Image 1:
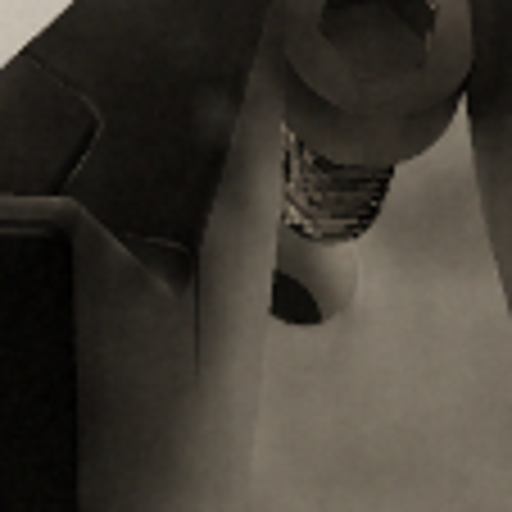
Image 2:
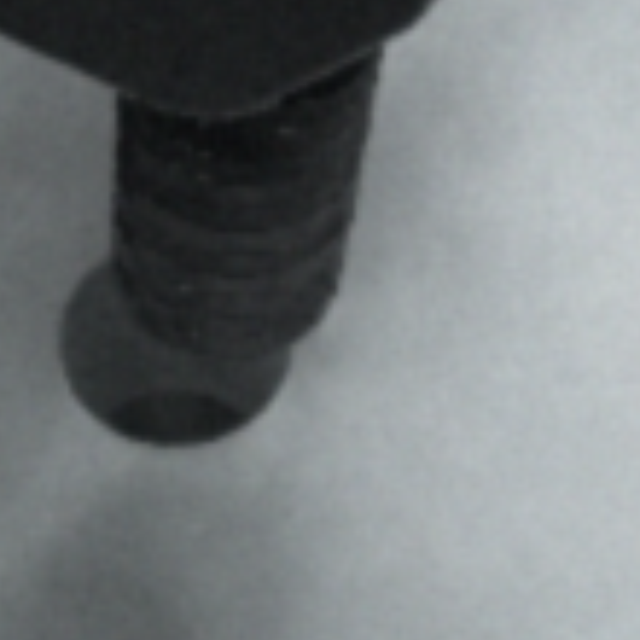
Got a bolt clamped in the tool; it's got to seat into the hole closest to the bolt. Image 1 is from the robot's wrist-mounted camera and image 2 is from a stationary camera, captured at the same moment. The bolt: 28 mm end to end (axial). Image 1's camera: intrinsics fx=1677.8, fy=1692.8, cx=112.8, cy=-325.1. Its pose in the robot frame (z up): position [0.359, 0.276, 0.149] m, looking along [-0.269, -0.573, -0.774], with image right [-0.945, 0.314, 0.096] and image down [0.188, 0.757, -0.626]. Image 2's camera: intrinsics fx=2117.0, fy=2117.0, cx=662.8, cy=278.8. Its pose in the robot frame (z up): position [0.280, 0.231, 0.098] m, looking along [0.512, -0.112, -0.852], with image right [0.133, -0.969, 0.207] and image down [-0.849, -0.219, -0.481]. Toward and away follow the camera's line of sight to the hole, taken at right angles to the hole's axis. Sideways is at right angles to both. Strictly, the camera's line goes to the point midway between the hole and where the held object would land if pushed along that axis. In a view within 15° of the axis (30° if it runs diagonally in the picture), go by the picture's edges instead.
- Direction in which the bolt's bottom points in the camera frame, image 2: [-0.22, 0.56, 0.80]
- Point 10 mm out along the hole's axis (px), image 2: [179, 213]
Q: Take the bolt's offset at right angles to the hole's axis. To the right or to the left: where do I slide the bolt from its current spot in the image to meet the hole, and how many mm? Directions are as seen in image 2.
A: To the left, 1.8 mm
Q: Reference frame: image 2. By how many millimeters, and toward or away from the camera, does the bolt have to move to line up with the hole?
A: 1.6 mm away from the camera.
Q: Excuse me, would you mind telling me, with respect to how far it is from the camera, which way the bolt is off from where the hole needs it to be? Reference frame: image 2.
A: Too near the camera
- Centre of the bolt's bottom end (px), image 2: [227, 270]
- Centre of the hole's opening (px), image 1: [300, 264]
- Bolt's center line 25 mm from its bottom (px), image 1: [370, 43]
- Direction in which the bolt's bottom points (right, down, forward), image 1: [-0.01, 0.61, 0.79]
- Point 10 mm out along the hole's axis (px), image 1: [325, 215]
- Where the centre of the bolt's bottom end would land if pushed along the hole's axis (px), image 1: [305, 234]
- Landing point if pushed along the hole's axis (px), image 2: [220, 378]
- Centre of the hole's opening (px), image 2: [176, 340]
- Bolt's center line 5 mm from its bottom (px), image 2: [235, 189]
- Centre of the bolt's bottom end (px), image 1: [326, 190]
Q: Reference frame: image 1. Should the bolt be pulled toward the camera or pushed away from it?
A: pulled
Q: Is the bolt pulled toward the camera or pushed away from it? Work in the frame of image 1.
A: pushed
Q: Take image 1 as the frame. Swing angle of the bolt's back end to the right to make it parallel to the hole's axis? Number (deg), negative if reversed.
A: 4
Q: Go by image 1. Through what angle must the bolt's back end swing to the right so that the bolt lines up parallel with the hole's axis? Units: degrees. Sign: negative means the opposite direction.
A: 4
